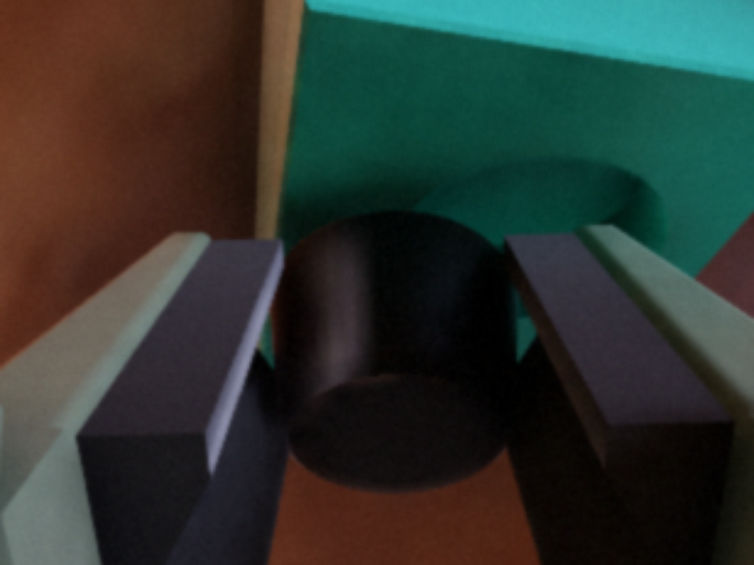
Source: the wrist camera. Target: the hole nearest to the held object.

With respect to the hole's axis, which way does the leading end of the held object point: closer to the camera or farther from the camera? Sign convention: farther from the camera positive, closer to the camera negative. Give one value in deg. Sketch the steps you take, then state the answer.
If it were straight, the held object would be seen about 58° from end-on
It's seen about 48° from end-on
Its tail end leans 58 - 48 = 10° closer to the camera, so its leading end points farther from the camera
Answer: 10

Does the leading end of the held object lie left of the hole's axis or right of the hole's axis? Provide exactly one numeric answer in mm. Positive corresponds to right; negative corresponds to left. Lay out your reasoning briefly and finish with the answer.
Leading end at (393, 301), hole at (530, 247)
Gap along the axis ≈ 7.1 mm
Pushed straight in, it lands at (393, 250)
Its miss has a component of 137.4 px left
Scale that way ≈ 8.35 px/mm
Offset = 137.4 / 8.35 = 16.5 mm
Answer: -16.5
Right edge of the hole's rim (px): (666, 238)
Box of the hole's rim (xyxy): [397, 156, 667, 317]
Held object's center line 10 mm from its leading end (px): (395, 369)
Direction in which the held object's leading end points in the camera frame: [-0.03, -0.85, 0.52]
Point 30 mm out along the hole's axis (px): (549, 480)
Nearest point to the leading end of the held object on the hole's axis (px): (534, 298)
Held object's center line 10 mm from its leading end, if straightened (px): (394, 377)
